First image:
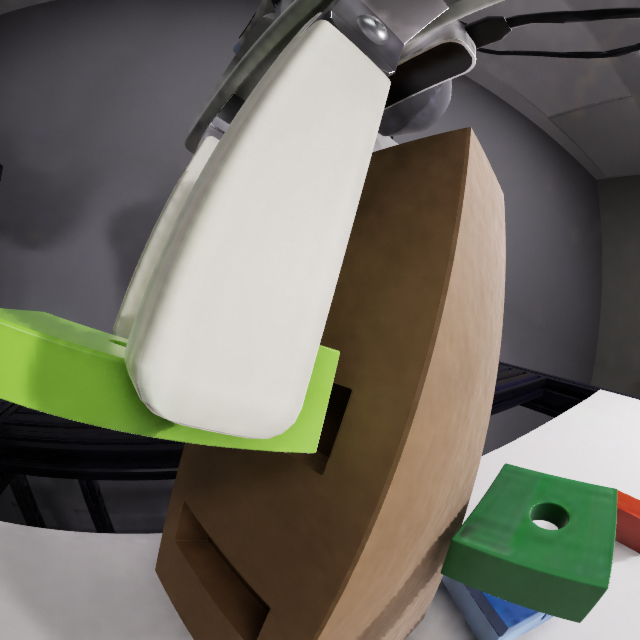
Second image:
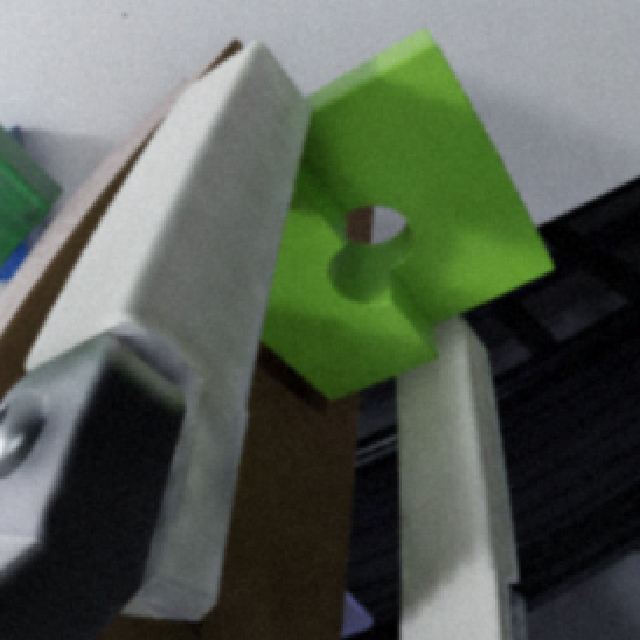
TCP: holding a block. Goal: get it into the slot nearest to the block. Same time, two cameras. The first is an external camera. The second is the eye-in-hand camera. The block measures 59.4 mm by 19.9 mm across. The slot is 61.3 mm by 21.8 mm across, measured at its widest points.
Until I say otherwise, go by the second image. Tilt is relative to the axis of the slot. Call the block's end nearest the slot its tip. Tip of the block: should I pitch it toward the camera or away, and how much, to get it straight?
Away, 6°
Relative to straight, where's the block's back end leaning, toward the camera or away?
It's leaning away from the camera.
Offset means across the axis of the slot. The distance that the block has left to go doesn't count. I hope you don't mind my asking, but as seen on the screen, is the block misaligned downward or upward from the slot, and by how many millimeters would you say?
Upward, 3.9 mm
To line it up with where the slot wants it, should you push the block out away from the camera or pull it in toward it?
Push out
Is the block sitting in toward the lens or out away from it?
in
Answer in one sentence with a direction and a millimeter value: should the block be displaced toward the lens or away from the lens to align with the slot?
It should be displaced 8.9 mm away from the lens.
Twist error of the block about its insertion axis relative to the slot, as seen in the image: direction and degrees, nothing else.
counterclockwise 3°
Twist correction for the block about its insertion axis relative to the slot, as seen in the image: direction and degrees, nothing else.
clockwise 3°
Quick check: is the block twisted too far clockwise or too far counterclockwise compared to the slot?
counterclockwise
